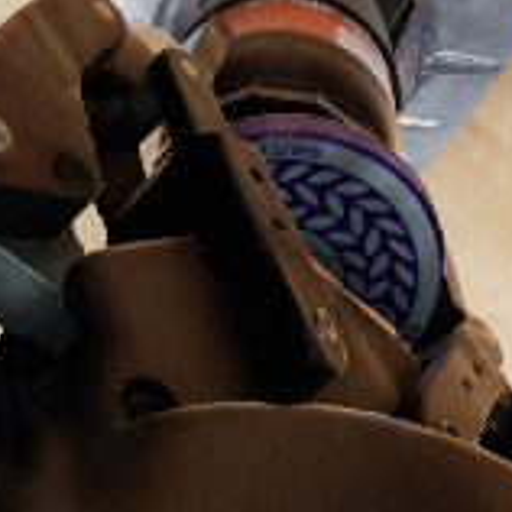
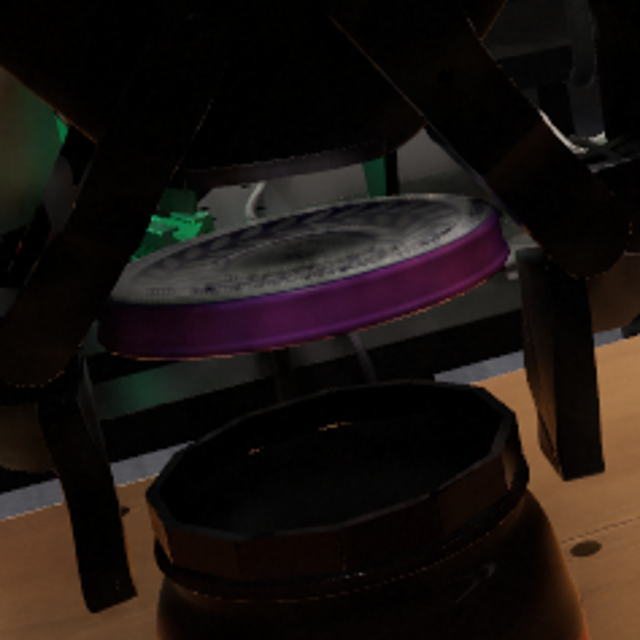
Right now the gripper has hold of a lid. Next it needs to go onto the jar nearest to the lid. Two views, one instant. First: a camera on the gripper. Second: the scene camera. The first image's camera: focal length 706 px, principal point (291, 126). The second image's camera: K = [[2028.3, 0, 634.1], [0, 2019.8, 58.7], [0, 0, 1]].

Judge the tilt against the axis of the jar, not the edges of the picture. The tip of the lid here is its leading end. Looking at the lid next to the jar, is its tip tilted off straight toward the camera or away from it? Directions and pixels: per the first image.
Its tip is tilted off away from the camera.
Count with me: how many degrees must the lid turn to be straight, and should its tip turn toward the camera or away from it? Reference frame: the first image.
3 degrees, toward the camera.
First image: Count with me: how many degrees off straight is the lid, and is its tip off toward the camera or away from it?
3 degrees, away from the camera.
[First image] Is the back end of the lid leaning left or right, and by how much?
Right, 4°
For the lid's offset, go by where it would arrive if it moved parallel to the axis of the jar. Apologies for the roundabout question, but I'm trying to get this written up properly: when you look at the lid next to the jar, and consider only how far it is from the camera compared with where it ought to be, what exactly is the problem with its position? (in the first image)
It's too close to the camera
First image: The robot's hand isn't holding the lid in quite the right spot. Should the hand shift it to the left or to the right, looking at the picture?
It should shift it to the left.
